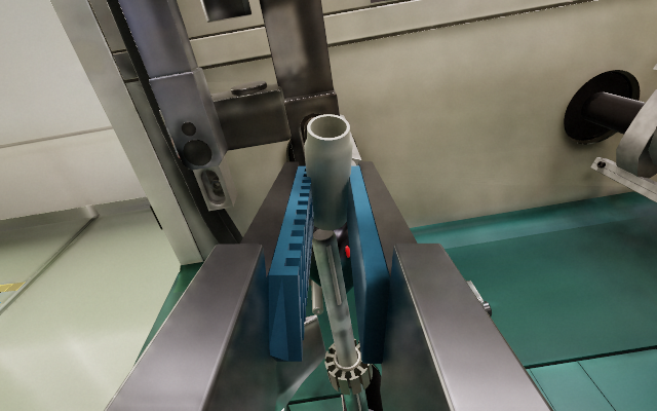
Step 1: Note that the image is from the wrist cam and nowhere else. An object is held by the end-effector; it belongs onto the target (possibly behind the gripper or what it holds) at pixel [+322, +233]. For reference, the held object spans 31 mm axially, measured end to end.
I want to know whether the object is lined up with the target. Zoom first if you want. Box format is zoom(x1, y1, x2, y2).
zoom(240, 80, 410, 250)
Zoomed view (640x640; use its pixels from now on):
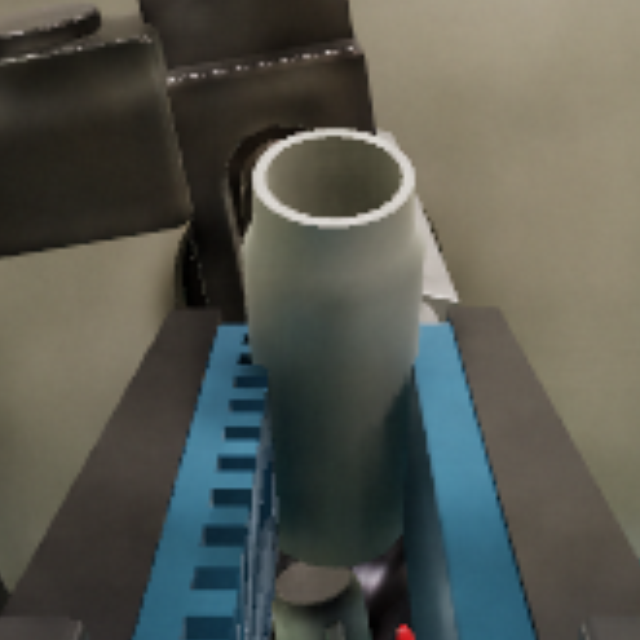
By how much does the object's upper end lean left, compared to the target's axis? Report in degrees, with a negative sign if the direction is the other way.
-6
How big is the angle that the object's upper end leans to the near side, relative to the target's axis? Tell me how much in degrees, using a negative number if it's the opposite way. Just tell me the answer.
20
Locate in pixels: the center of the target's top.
(312, 580)
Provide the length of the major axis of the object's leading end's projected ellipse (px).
145
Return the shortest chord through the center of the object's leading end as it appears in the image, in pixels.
112
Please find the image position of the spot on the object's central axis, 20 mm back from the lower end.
(333, 314)
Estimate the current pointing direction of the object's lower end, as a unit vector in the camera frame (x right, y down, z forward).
[0.00, 0.65, 0.76]
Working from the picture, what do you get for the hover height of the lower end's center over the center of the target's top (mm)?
5.6
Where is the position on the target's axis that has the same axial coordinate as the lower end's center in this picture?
(300, 520)
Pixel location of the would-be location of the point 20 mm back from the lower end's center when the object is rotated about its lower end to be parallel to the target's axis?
(289, 265)
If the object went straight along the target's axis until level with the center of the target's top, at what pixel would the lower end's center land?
(345, 573)
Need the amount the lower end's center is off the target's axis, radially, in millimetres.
2.6
